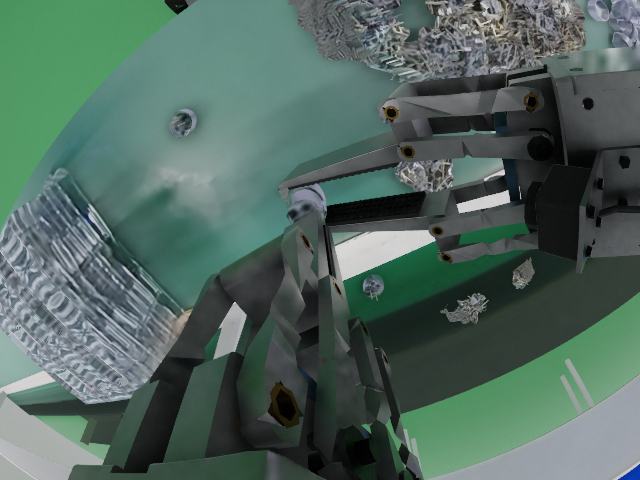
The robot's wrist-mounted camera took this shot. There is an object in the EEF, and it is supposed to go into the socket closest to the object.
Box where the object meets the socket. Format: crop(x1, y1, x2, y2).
crop(250, 170, 350, 270)
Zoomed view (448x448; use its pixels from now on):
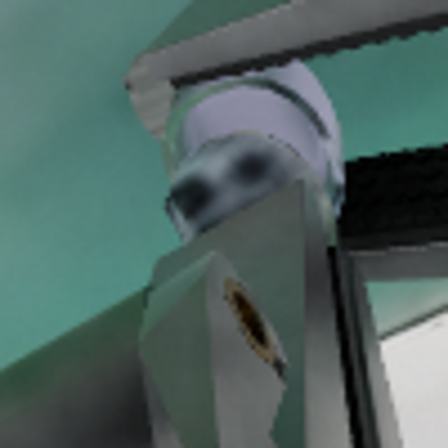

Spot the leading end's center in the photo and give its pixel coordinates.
[254, 216]

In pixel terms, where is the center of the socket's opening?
[255, 169]

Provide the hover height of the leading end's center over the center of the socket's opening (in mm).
6.8 mm

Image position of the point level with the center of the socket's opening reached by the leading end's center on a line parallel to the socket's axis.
[255, 192]

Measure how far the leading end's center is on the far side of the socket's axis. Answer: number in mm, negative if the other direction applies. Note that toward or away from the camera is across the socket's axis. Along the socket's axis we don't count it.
3.5

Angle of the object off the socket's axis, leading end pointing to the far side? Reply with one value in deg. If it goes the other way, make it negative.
7
